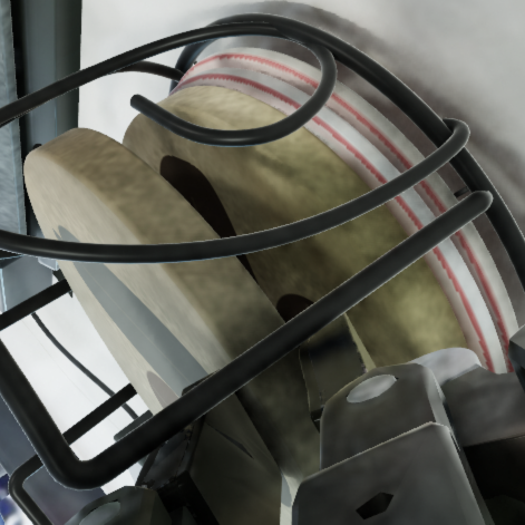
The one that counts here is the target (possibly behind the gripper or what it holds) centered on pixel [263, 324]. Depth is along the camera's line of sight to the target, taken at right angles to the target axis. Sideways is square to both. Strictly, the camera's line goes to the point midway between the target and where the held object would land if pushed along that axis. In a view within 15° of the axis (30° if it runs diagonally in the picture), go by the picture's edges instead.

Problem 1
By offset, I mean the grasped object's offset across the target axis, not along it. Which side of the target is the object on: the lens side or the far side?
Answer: the lens side
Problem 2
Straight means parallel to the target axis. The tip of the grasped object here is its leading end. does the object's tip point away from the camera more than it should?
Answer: no
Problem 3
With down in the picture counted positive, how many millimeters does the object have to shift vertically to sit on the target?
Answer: 2.3 mm
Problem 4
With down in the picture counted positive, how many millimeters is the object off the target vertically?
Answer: -2.3 mm
